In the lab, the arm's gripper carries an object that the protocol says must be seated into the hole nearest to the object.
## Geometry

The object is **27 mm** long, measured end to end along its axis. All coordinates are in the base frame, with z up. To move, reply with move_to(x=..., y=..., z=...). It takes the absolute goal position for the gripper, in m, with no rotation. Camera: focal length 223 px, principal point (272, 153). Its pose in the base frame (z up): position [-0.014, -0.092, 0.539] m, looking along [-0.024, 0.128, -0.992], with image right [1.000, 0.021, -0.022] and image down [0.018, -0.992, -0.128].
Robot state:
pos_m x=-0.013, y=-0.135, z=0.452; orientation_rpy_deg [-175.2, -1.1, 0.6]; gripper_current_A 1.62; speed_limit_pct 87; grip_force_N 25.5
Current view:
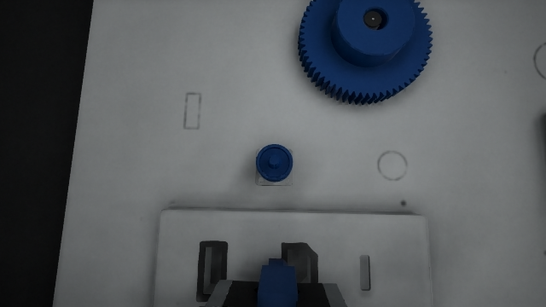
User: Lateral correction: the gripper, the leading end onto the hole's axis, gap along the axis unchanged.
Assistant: move_to(x=-0.004, y=-0.133, z=0.452)

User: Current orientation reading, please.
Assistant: [-175.2, -1.1, 0.6]
